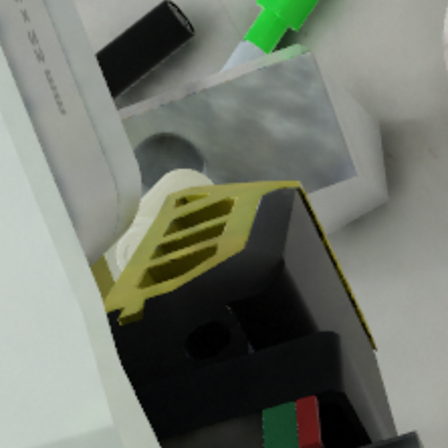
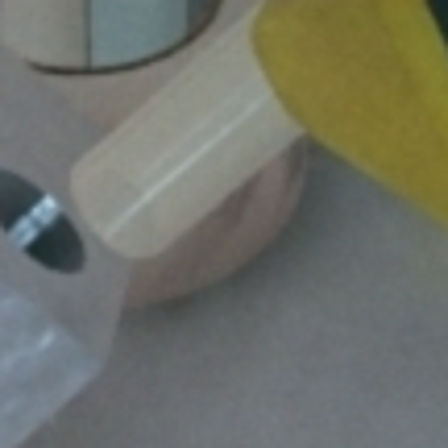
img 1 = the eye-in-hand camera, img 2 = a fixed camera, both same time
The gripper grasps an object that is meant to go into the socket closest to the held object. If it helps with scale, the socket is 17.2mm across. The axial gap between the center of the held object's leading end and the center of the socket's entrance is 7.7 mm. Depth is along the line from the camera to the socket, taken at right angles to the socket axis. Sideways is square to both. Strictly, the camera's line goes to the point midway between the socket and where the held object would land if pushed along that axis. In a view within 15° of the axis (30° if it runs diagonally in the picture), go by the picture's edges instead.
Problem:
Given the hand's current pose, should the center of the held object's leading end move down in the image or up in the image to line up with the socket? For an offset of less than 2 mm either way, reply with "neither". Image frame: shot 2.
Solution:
up

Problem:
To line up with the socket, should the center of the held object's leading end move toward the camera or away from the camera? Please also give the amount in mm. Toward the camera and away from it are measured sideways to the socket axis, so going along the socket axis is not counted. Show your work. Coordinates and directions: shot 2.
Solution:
Leading end at [117, 208], socket at [33, 220]
Gap along the axis ≈ 7.7 mm
Pushed straight in, it lands at [75, 247]
Its miss has a component of 11.0 px away from the camera
Scale that way ≈ 3.26 px/mm
Offset = 11.0 / 3.26 = 3.4 mm
=> toward, 3.4 mm

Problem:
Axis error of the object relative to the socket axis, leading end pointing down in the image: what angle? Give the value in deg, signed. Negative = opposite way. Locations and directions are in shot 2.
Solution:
-2

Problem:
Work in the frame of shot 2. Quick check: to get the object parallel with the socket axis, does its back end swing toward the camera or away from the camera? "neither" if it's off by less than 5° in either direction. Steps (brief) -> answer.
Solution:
If it were straight, the object would be seen about 68° from end-on
It's seen about 57° from end-on
Its back end leans 68 - 57 = 11° toward the camera, so its leading end points away from the camera
=> away
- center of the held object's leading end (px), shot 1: [186, 204]
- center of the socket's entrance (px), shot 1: [166, 172]
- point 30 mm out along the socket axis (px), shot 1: [164, 196]
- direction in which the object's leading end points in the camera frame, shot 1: [0.20, -0.23, 0.95]
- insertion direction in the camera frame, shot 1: [0.01, -0.18, 0.98]
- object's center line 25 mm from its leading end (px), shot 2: [255, 90]
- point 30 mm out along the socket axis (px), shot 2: [204, 58]
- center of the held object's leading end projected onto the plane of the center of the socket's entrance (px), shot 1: [186, 198]

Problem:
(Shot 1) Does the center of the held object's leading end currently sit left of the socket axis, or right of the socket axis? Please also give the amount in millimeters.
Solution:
right, 4.2 mm

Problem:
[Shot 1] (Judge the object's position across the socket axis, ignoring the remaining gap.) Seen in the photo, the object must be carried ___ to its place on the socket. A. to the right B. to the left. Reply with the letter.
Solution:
B
